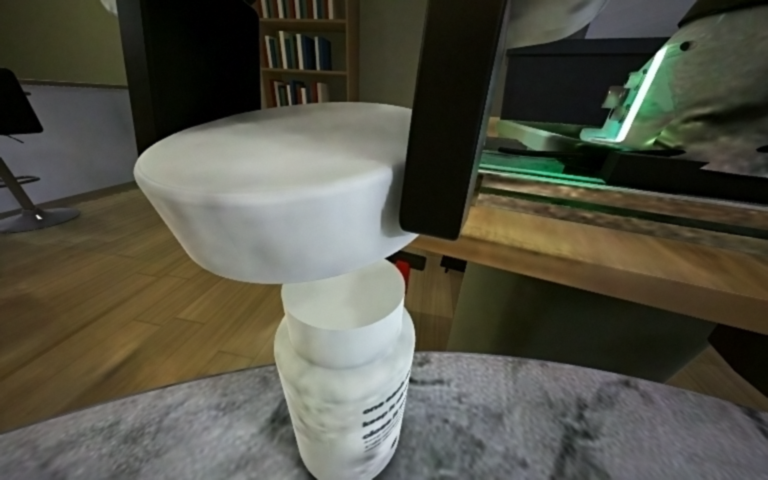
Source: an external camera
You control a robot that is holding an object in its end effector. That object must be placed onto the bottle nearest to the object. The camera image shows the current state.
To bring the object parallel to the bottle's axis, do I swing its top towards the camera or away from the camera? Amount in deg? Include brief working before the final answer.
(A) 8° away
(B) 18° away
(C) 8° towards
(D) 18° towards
If it were straight, the object would be seen about 71° from end-on
It's seen about 63° from end-on
Its top leans 71 - 63 = 8° towards the camera, so its lower end points away from the camera
So: A
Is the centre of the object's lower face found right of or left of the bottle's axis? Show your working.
Lower end at (319, 196), bottle at (345, 281)
Gap along the axis ≈ 36.3 mm
Pushed straight on, it lands at (329, 322)
Its miss has a component of 17.9 px left
Scale that way ≈ 3.33 px/mm
Offset = 17.9 / 3.33 = 5.4 mm
So: left
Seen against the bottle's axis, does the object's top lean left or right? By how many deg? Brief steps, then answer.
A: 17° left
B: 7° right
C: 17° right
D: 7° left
Lower end at (319, 196)
10 mm back along its center line: (307, 145)
If it were straight, that would be at (314, 143)
The difference has a component of 6.9 px left
At about 5.77 px/mm, that's 6.9 / 5.77 = 1.2 mm
Its top leans asin(1.2 / 10) = 7° that way, so its lower end points right
So: D
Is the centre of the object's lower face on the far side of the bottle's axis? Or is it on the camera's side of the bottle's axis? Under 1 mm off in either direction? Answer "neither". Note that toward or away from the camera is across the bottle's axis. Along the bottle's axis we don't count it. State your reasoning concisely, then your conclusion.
Lower end at (319, 196), bottle at (345, 281)
Gap along the axis ≈ 36.3 mm
Pushed straight on, it lands at (329, 322)
Its miss has a component of 39.3 px towards the camera
Scale that way ≈ 2.27 px/mm
Offset = 39.3 / 2.27 = 17.3 mm
So: camera's side
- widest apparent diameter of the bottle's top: 124 px
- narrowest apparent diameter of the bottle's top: 79 px
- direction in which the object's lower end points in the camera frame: [0.04, 0.77, 0.63]
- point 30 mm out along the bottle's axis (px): (342, 196)
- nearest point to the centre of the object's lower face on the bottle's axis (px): (341, 174)
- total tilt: 11°
